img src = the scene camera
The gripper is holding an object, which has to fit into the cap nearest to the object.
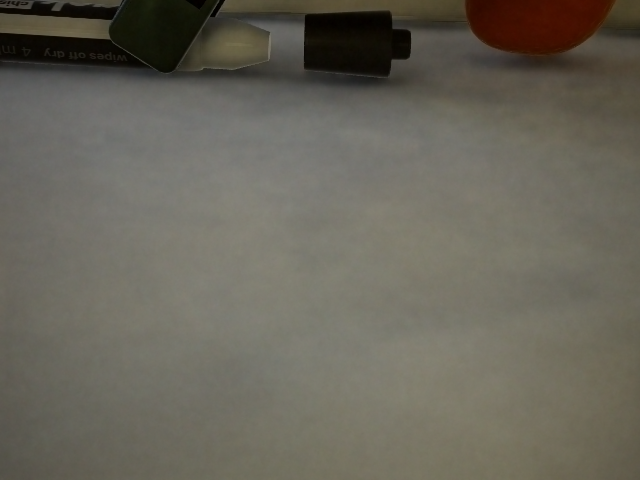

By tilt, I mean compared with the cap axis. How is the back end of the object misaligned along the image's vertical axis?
Tilted up
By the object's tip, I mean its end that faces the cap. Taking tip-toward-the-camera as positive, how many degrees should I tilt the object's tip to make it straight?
-4 degrees
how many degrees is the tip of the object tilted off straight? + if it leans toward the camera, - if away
+4°
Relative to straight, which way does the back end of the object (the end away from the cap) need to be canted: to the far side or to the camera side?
Camera side
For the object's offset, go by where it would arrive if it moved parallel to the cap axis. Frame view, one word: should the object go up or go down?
up
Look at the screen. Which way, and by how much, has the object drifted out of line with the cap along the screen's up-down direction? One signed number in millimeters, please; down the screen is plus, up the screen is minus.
+1.4 mm
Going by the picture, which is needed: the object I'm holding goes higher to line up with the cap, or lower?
higher
